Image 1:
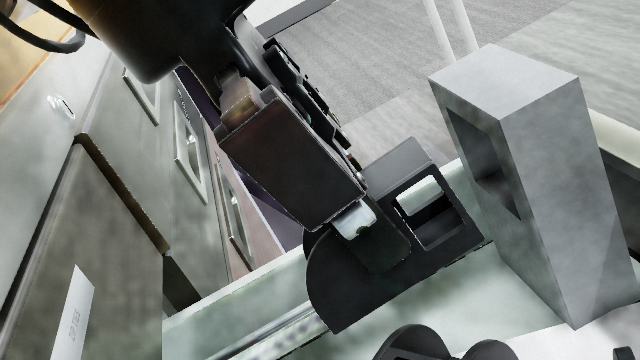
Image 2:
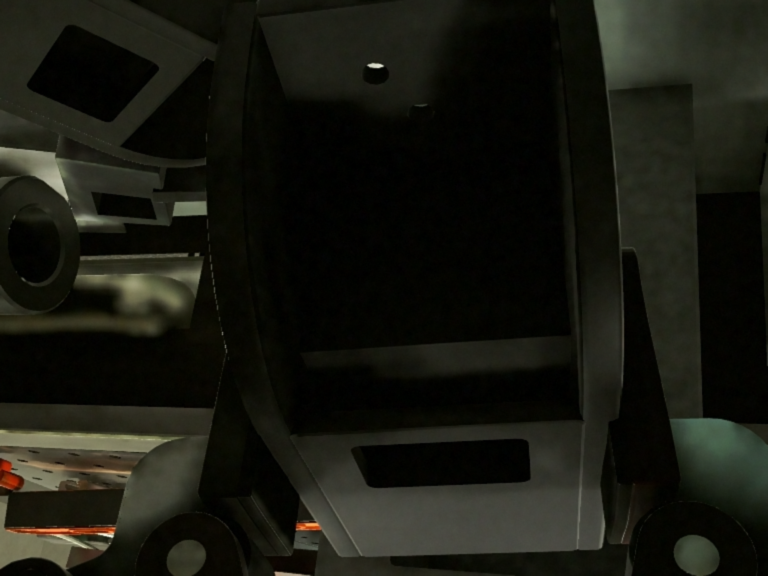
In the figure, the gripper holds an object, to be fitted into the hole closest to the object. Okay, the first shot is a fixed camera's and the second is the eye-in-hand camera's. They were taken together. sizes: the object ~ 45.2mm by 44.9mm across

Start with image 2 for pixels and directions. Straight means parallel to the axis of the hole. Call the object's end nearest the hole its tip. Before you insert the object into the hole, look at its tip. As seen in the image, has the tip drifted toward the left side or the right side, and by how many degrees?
The left side, 7 degrees
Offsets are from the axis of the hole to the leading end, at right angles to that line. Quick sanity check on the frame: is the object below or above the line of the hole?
Below
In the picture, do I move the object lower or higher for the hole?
Move it higher in the picture.
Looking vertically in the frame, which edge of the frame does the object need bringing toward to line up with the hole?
The top edge
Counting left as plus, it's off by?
6.2 mm
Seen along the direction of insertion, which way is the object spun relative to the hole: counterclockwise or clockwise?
It's spun counterclockwise.
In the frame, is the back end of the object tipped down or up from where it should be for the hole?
up
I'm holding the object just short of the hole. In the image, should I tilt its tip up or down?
Up
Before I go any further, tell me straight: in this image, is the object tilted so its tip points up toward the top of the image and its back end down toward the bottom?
No
